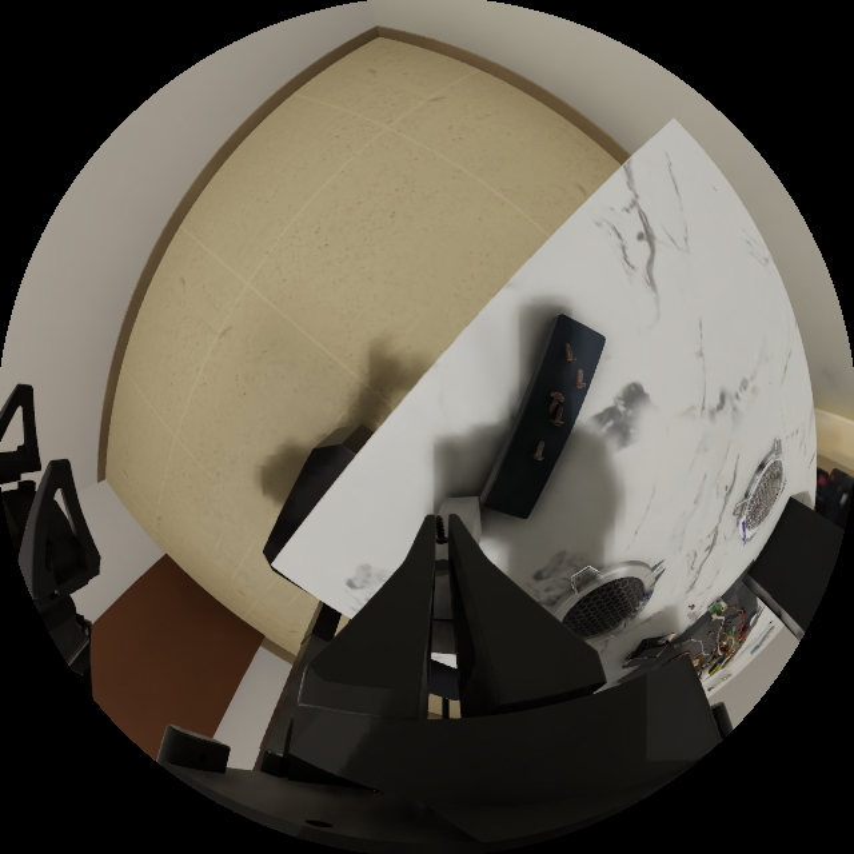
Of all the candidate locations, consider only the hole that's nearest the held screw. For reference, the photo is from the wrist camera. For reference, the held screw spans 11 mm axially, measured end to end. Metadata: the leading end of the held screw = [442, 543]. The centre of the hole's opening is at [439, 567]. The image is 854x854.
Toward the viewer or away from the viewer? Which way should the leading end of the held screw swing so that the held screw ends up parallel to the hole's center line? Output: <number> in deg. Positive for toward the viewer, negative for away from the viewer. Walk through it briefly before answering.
If it were straight, the held screw would be seen about 53° from end-on
It's seen about 73° from end-on
Its back end leans 73 - 53 = 20° away from the viewer, so its leading end points toward the viewer
=> -20
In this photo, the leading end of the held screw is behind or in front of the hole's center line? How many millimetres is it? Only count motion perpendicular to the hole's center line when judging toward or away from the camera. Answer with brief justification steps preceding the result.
Leading end at [442, 543], hole at [439, 567]
Gap along the axis ≈ 18.7 mm
Pushed straight in, it lands at [447, 577]
Its miss has a component of 11.1 px toward the viewer
Scale that way ≈ 1.54 px/mm
Offset = 11.1 / 1.54 = 7.2 mm
=> 7.2 mm in front
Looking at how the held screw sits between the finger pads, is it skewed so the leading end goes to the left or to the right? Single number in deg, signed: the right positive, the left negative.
8
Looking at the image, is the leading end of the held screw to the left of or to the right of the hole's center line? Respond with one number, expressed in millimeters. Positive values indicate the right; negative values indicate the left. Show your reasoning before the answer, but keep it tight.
Leading end at [442, 543], hole at [439, 567]
Gap along the axis ≈ 18.7 mm
Pushed straight in, it lands at [447, 577]
Its miss has a component of 6.4 px to the right
Scale that way ≈ 2.36 px/mm
Offset = 6.4 / 2.36 = 2.7 mm
=> 2.7
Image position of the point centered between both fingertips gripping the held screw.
[441, 525]
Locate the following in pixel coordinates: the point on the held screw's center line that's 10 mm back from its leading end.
[438, 518]
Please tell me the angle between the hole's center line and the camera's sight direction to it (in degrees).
48
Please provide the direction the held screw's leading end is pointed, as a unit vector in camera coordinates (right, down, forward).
[0.14, 0.99, -0.09]
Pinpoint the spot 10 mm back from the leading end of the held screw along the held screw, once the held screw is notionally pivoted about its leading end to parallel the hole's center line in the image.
[438, 522]
